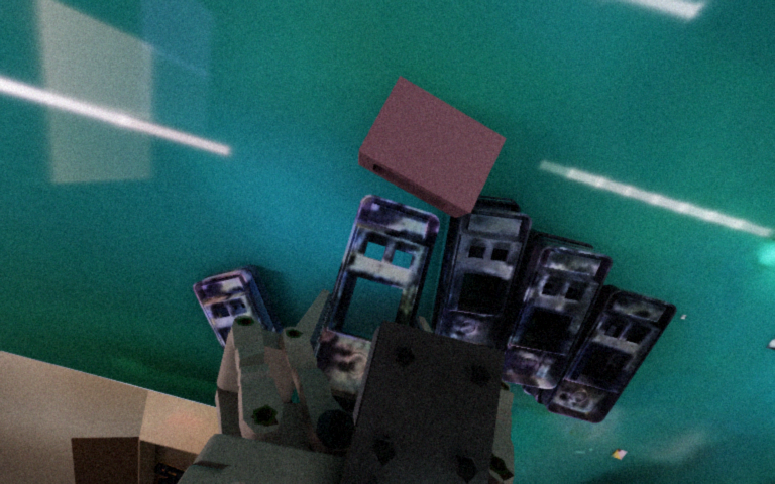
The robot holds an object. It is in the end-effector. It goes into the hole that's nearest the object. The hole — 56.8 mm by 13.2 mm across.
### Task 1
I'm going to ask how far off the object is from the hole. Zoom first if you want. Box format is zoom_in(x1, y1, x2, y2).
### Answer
zoom_in(200, 100, 530, 430)
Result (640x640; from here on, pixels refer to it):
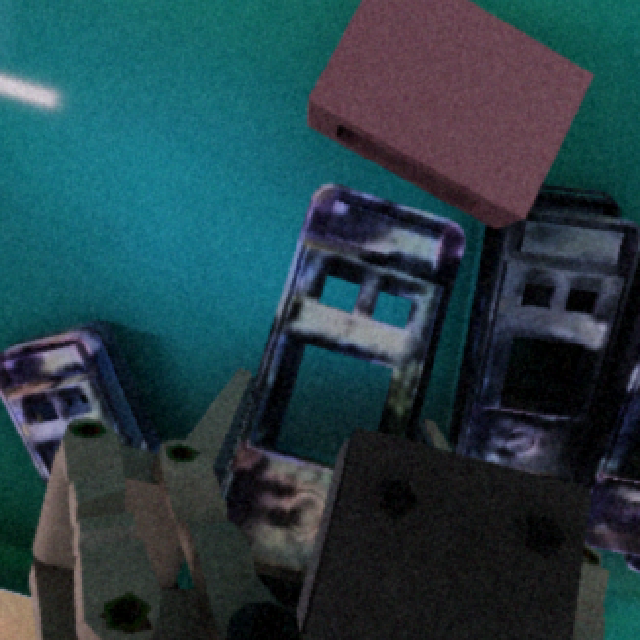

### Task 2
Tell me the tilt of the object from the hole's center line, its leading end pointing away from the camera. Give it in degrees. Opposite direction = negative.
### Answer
+1

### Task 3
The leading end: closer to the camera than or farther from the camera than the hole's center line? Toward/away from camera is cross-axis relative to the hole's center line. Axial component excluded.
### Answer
farther

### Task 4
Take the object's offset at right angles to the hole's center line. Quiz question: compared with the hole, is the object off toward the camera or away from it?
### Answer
Away from it

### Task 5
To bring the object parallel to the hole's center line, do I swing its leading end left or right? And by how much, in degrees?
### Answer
11° right

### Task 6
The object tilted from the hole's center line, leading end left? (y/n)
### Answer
yes

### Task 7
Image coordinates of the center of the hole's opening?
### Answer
(409, 171)

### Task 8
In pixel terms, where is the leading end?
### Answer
(391, 205)

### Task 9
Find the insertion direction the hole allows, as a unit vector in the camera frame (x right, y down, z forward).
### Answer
[0.45, -0.88, 0.11]

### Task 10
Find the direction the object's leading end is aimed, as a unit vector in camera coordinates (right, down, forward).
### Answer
[0.27, -0.95, 0.12]

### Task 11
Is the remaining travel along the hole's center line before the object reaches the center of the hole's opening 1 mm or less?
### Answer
no

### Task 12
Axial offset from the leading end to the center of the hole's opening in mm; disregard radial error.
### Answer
11.4 mm

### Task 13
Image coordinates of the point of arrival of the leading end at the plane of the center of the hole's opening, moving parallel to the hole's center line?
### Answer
(405, 178)

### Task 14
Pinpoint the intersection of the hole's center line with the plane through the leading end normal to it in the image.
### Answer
(395, 199)
